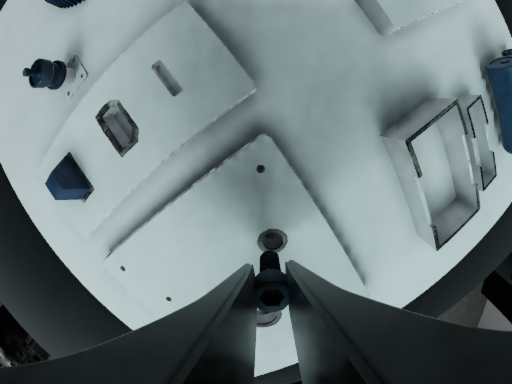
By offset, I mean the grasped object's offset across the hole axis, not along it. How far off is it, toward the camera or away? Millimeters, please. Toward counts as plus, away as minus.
-4.5 mm

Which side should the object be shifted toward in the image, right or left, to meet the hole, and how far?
Right, 2.6 mm

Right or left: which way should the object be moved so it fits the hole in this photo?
right

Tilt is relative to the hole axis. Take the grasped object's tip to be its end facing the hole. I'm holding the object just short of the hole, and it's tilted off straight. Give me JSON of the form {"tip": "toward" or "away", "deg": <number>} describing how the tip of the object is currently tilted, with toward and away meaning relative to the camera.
{"tip": "away", "deg": 9}

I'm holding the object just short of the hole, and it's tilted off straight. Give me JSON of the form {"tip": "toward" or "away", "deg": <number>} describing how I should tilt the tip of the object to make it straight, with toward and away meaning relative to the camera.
{"tip": "toward", "deg": 9}
